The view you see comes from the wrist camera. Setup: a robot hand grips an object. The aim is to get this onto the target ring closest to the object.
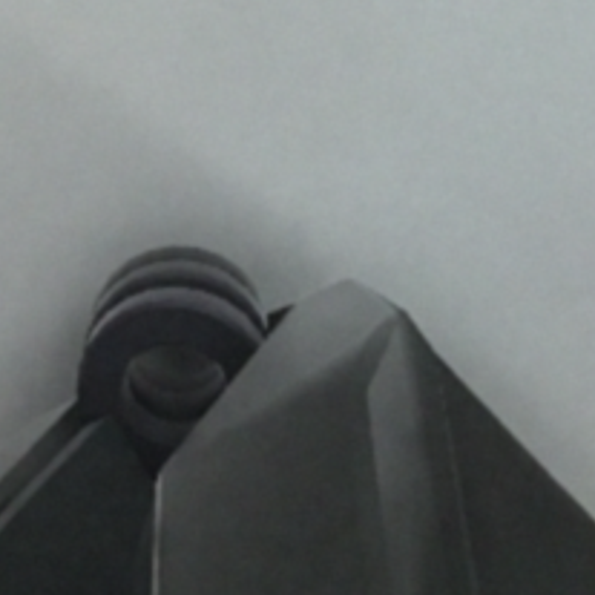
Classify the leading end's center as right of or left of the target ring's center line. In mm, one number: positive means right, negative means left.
0.1
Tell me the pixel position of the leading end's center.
[178, 375]
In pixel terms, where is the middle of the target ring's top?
[177, 362]
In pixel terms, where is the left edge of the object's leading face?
[82, 366]
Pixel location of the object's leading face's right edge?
[274, 385]
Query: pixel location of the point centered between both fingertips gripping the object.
[190, 379]
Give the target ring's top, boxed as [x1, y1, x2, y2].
[83, 271, 271, 450]
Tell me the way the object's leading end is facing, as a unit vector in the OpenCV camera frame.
[0.07, -0.24, 0.97]
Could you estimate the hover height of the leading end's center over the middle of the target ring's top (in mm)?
1.7
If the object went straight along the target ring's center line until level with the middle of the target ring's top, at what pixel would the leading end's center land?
[179, 362]
